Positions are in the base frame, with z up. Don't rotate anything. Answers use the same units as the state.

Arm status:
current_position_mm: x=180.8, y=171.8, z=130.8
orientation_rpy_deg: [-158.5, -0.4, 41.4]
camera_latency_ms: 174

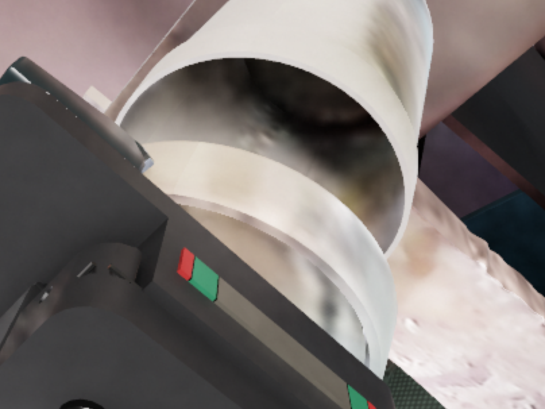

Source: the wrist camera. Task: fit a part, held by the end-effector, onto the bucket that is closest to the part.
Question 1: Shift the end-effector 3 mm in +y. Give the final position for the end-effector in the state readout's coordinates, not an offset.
x=180.8, y=174.8, z=130.8
